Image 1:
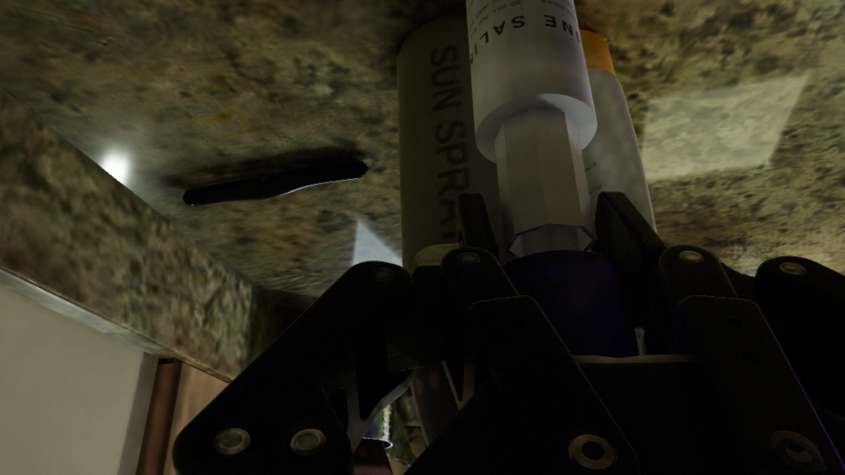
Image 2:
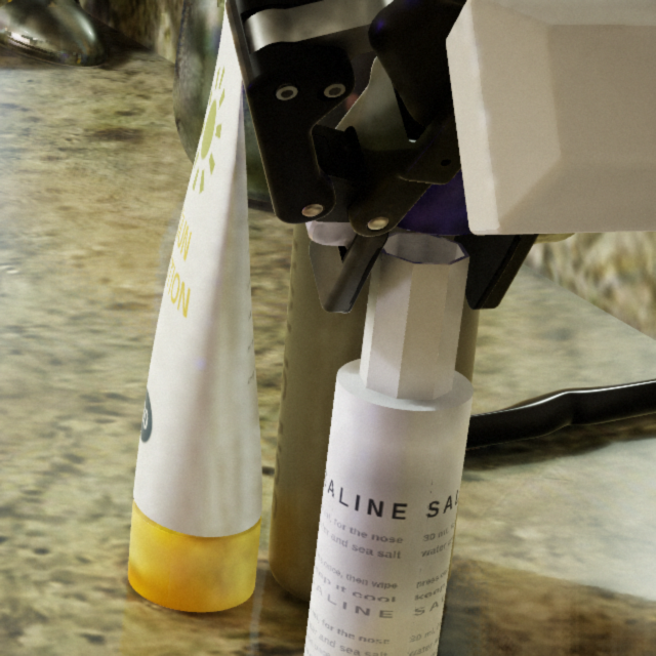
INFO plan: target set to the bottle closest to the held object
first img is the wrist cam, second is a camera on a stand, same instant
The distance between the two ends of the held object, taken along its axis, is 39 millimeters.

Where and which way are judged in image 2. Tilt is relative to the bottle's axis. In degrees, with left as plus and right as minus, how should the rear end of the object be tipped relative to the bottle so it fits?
+3°
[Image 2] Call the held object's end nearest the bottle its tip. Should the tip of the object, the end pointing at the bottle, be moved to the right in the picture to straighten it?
Yes
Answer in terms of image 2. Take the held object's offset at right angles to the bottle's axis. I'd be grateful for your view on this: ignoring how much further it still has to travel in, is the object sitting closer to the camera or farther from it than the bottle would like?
farther
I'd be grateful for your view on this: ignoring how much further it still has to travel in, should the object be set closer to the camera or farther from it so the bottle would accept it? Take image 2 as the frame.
closer
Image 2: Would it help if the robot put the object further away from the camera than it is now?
No
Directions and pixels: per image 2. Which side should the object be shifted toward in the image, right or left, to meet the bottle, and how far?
Right, 0.8 mm
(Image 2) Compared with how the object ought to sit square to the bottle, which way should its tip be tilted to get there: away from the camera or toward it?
Toward it
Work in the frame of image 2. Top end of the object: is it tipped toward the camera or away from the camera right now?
toward
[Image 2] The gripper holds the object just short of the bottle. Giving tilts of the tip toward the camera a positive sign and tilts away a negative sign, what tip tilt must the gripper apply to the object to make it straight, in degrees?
+4°
